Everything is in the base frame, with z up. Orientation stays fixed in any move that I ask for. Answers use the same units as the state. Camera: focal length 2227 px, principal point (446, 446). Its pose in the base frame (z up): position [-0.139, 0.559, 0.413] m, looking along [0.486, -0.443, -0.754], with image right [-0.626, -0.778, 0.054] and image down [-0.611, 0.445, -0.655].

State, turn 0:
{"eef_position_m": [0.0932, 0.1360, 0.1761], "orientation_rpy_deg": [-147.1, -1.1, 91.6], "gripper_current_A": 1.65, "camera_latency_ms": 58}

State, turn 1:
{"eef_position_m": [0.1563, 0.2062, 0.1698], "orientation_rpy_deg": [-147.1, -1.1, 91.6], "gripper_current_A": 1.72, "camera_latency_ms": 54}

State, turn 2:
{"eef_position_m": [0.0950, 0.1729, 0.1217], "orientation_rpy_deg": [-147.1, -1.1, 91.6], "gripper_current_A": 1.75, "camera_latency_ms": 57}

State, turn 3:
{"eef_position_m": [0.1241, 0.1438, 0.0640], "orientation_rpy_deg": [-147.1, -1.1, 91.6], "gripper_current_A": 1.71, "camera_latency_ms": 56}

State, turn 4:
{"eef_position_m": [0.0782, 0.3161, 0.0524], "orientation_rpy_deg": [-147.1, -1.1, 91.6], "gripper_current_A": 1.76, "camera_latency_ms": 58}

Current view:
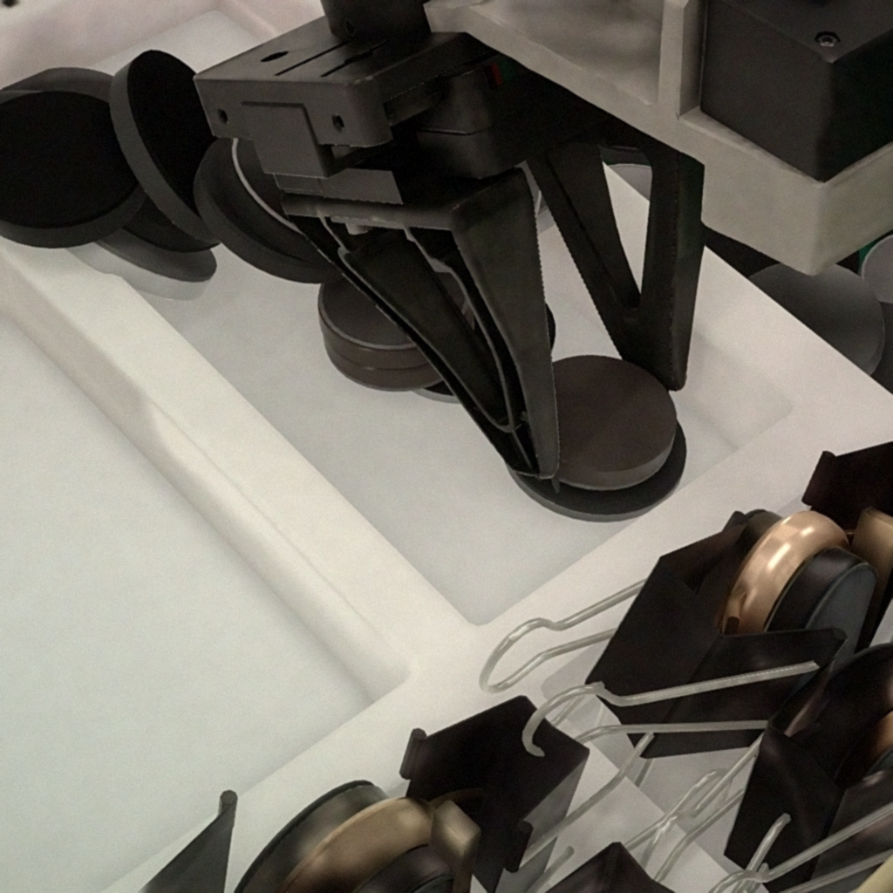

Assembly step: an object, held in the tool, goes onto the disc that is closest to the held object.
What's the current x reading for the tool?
0.0782 m
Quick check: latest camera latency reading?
58 ms
